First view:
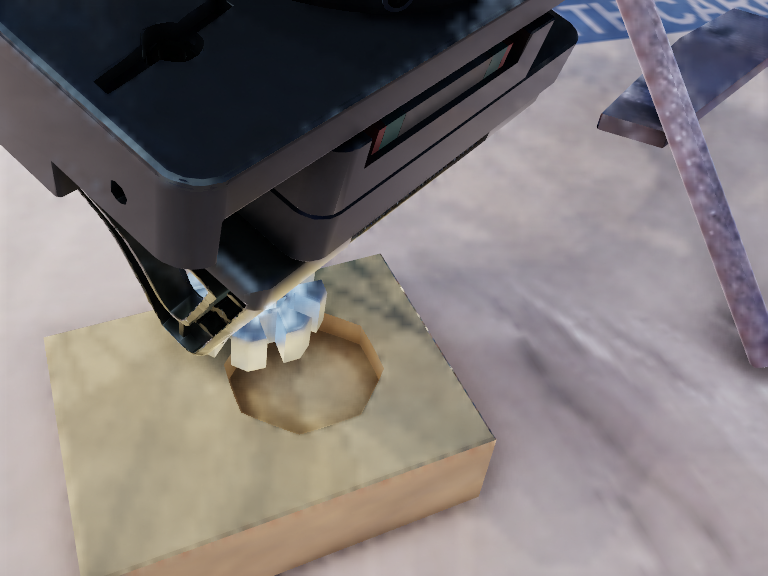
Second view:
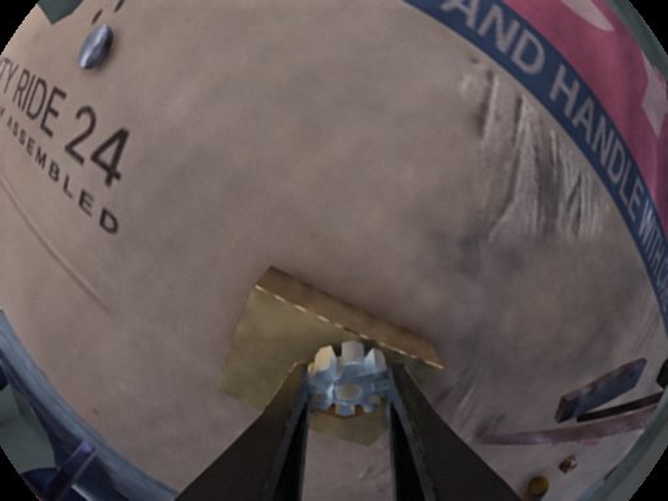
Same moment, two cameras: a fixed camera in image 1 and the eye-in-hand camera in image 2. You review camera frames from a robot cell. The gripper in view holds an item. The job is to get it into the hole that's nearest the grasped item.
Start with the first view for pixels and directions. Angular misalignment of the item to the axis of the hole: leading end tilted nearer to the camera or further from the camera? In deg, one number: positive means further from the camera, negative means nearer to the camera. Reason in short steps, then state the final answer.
Leading end at (255, 316)
10 mm back along its center line: (256, 290)
If it were straight, that would be at (252, 287)
The difference has a component of 2.4 px nearer to the camera
At about 3.05 px/mm, that's 2.4 / 3.05 = 0.8 mm
Its rear end leans asin(0.8 / 10) = 5° that way, so its leading end points further from the camera
Answer: 5
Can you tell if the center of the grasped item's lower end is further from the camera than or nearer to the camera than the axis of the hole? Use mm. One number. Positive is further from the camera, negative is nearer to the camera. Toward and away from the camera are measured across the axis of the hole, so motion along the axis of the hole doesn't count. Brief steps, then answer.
The first view: leading end at (255, 316), hole at (304, 366)
The second view: leading end at (348, 370), hole at (345, 393)
Let g be the gap along the axis, d the offset away from the first view's camera, and s the offset to the right in the first view
s ≈ -11.1 mm
In the first view it looks 12.5 mm out along the axis: 0.62 g + 0.78 d + 0.04 s = 12.5
In the second view it looks -9.4 mm out along the axis: 0.7 g - 0.52 d + 0.5 s = -9.4
Solving: g = 4.3 mm, d = 13.2 mm
Answer: 13.2
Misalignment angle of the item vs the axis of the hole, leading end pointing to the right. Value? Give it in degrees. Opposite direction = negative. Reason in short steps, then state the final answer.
Leading end at (255, 316)
10 mm back along its center line: (256, 290)
If it were straight, that would be at (252, 287)
The difference has a component of 3.5 px to the right
At about 4.35 px/mm, that's 3.5 / 4.35 = 0.8 mm
Its rear end leans asin(0.8 / 10) = 5° that way, so its leading end points to the left
Answer: -5
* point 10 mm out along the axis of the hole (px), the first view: (303, 339)
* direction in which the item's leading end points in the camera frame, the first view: [-0.15, 0.65, 0.75]
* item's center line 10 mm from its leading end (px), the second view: (348, 388)
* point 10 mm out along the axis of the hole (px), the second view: (345, 408)
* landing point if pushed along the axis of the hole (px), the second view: (348, 364)
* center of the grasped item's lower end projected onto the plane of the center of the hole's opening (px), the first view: (256, 327)
